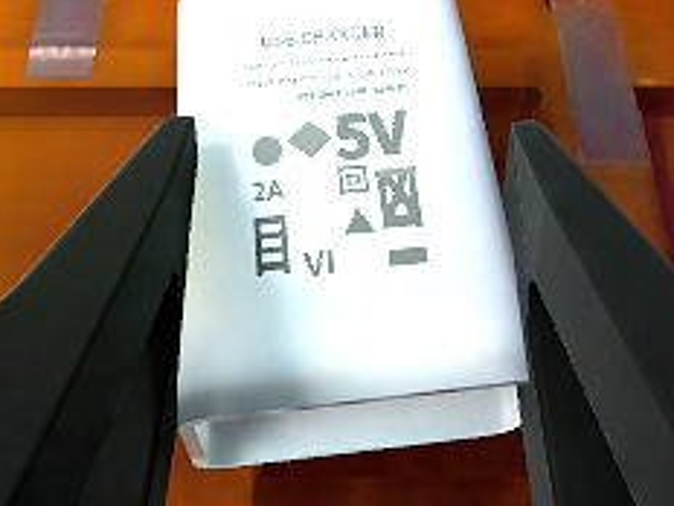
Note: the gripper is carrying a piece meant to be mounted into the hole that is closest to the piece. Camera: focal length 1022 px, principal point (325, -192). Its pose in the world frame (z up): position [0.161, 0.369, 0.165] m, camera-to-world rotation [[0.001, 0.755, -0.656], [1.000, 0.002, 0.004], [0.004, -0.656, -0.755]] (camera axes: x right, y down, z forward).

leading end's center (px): (333, 232)
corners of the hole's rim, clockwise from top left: (270, 84), (540, 84), (599, 479), (255, 479)
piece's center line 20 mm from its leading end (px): (336, 166)
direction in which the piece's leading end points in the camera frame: [-0.01, 0.66, 0.75]
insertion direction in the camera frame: [0.00, 0.66, 0.75]
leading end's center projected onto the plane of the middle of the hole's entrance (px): (333, 254)

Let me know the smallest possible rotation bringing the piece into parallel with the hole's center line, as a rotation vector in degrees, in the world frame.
[0, 1, 0]

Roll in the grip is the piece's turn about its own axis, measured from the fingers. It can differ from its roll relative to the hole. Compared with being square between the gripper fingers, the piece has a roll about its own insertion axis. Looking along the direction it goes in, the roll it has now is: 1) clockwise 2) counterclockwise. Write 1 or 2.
2

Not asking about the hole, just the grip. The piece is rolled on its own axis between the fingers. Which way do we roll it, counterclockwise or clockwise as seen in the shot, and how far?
Clockwise, 7°

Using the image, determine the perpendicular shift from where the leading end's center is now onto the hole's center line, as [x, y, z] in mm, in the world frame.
[0.4, 10.4, 0.0]

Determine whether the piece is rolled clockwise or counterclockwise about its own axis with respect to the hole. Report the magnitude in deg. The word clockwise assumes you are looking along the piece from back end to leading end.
counterclockwise, 6 deg

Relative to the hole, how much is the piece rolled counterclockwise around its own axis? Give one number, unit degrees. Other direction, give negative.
6

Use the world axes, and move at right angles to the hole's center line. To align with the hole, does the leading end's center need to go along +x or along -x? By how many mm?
+x, 0.4 mm

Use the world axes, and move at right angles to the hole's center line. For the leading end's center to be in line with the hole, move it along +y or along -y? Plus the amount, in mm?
+y, 10.4 mm

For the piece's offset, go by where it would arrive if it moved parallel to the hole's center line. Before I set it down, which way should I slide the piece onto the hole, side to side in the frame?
Right

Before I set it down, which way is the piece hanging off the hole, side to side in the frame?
Left
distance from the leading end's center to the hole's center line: 10.4 mm
